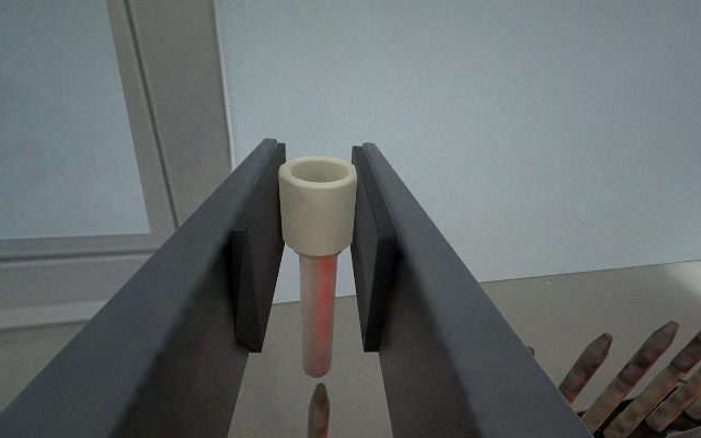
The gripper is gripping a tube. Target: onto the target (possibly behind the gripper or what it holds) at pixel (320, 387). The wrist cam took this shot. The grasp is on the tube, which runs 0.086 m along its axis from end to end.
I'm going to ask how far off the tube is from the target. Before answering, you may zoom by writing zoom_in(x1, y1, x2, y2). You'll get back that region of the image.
zoom_in(270, 310, 390, 430)
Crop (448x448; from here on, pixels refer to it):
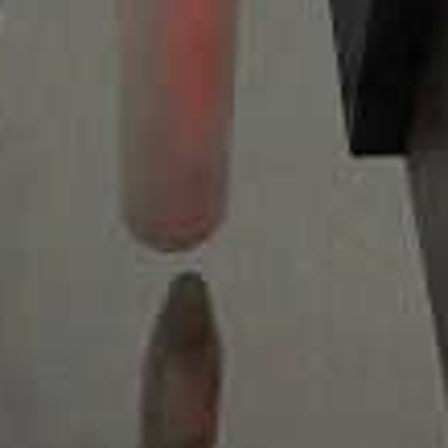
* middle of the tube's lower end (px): [174, 199]
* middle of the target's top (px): [188, 289]
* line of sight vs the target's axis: 32 deg
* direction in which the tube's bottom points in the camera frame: [-0.07, 0.85, 0.52]
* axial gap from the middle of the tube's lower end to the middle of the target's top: 1.7 mm
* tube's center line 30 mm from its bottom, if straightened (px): [186, 4]
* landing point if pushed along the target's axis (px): [174, 209]
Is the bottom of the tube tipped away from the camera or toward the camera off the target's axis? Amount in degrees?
away, 3 deg
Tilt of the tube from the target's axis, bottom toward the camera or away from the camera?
away
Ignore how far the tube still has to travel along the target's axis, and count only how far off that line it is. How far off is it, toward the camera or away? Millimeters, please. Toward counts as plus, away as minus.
-9.1 mm
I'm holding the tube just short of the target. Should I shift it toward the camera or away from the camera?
I should shift it toward the camera.
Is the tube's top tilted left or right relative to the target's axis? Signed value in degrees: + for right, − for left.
-2
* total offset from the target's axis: 9.4 mm
